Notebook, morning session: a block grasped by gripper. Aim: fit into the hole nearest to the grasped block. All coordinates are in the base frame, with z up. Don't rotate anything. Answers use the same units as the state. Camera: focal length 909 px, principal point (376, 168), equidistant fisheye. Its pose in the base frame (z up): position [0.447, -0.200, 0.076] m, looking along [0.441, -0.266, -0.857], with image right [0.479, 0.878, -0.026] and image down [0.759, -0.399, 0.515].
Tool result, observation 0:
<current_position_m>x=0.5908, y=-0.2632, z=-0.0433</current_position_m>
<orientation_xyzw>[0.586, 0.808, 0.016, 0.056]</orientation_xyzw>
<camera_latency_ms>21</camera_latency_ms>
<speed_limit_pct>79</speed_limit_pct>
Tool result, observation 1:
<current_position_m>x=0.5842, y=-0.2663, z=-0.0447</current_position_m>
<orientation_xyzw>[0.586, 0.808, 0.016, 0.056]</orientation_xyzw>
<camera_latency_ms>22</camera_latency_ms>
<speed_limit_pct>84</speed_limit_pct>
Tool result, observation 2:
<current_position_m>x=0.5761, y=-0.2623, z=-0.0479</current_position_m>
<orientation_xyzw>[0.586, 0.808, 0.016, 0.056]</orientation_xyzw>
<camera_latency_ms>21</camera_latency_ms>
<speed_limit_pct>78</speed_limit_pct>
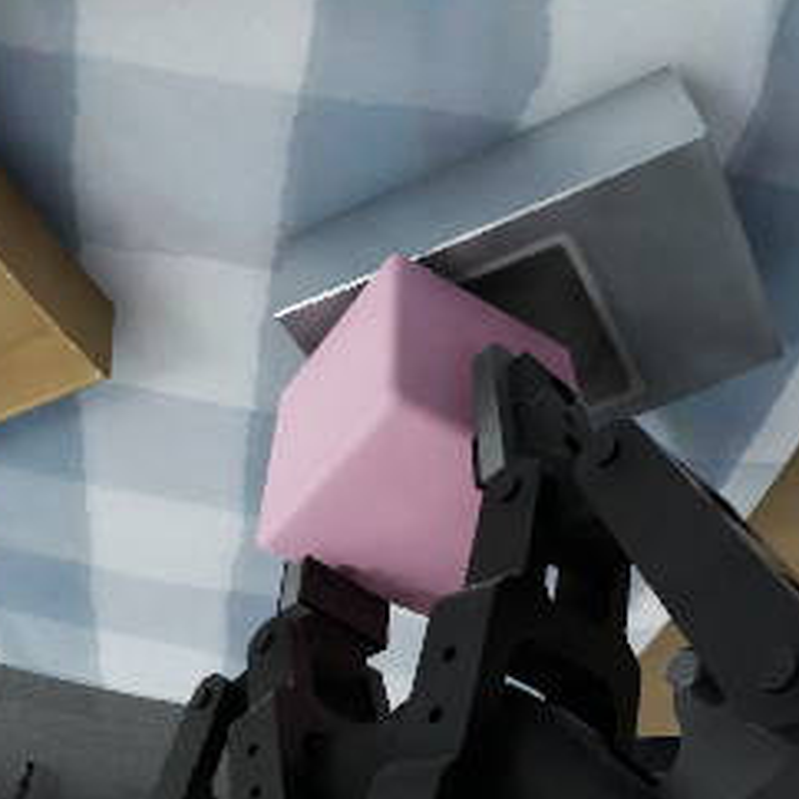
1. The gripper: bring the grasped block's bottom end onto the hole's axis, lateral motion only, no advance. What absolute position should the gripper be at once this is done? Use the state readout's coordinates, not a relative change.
x=0.5844, y=-0.2461, z=-0.0479
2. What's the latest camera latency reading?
21 ms
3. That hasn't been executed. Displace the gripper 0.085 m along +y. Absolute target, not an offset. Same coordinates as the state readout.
x=0.5761, y=-0.1773, z=-0.0479
